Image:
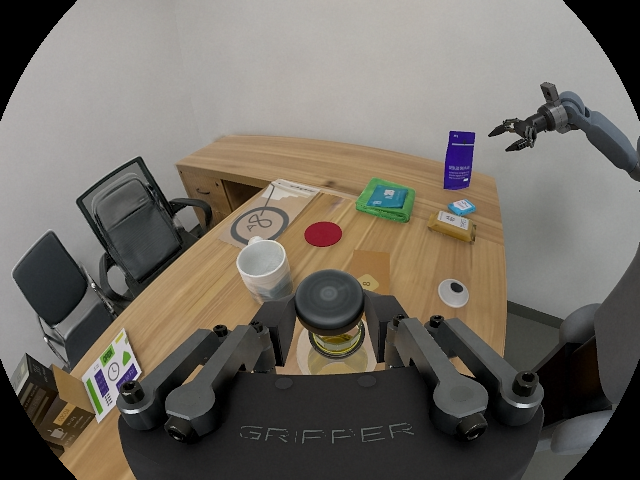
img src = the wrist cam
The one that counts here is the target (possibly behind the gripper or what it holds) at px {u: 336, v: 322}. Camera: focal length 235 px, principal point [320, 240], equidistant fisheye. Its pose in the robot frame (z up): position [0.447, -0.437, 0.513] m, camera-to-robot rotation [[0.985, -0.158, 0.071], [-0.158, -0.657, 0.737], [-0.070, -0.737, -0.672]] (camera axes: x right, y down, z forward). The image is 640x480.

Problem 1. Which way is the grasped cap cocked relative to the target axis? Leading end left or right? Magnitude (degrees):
Right, 1°
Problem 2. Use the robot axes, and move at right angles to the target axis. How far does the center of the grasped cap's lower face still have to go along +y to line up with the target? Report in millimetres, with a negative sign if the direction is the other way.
1.8
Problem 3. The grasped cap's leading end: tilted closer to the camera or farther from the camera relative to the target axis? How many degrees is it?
0°
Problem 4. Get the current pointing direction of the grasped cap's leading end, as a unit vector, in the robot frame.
[0.01, -0.01, -1.00]
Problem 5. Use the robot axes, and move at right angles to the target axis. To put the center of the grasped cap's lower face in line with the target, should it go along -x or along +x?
+x
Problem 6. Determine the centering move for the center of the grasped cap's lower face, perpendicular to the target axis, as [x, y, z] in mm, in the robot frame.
[4.2, 1.8, 0.0]
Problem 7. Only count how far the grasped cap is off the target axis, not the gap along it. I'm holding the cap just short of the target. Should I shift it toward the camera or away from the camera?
I should shift it away from the camera.
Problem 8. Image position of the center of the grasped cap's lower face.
[329, 306]
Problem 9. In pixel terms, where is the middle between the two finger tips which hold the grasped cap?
[330, 295]
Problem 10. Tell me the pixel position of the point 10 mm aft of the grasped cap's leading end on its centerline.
[329, 296]
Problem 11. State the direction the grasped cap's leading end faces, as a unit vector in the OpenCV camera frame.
[0.08, 0.74, 0.67]
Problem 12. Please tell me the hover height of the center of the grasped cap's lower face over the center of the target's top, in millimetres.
26.3 mm
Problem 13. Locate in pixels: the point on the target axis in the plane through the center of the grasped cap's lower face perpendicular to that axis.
[336, 302]
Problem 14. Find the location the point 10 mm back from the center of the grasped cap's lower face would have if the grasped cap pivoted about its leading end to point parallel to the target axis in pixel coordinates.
[329, 296]
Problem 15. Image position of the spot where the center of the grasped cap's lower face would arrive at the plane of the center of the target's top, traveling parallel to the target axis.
[331, 325]
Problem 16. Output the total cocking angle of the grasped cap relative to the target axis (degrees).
1°
